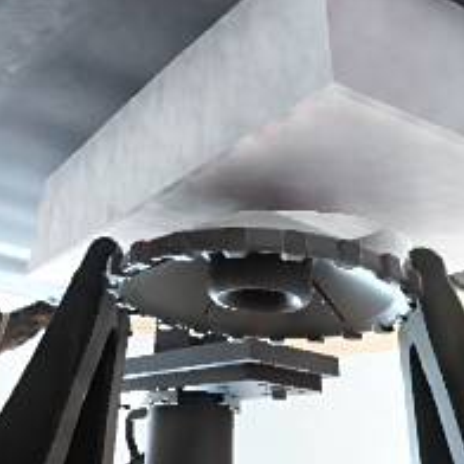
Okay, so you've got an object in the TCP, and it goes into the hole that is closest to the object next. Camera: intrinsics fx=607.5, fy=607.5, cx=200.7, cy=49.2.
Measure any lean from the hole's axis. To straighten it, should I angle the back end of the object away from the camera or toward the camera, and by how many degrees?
Away from the camera, 2 degrees
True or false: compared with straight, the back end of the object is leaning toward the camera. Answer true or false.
true
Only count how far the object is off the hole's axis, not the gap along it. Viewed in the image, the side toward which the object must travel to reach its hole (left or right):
Right
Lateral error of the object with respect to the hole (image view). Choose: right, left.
Left
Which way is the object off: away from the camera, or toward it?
toward
